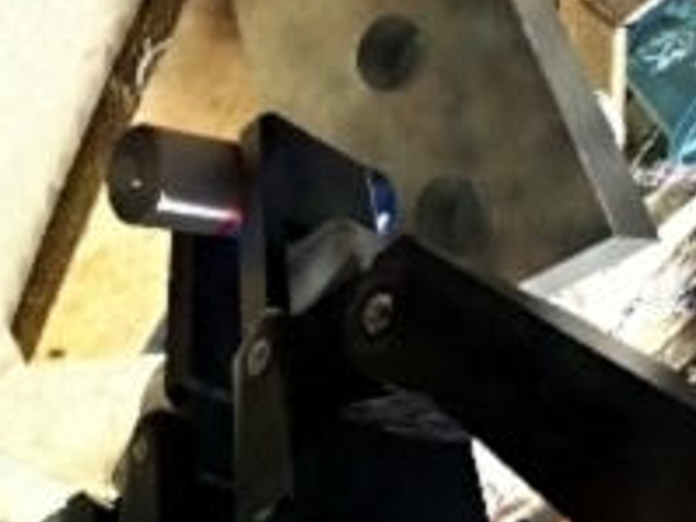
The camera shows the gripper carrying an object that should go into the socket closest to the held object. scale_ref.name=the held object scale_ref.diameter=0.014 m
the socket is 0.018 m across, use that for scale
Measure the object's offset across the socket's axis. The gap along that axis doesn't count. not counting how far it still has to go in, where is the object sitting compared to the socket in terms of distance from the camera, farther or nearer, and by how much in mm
nearer, 5.0 mm
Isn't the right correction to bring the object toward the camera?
No
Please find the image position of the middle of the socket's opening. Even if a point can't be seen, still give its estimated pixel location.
(449, 217)
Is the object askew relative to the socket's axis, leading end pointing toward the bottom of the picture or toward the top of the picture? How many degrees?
0 degrees
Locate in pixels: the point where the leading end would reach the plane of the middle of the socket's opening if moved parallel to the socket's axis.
(470, 220)
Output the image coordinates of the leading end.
(367, 207)
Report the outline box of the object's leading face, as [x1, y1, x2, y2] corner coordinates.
[337, 167, 399, 248]
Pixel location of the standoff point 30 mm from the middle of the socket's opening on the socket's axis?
(362, 207)
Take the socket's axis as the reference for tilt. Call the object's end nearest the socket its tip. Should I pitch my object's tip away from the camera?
Yes.
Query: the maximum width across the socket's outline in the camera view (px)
86 px
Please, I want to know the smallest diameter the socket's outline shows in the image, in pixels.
74 px
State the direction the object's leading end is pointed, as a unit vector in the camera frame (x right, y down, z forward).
[0.61, 0.20, 0.76]
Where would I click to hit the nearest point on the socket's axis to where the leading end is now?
(344, 204)
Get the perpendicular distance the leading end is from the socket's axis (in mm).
5.0 mm
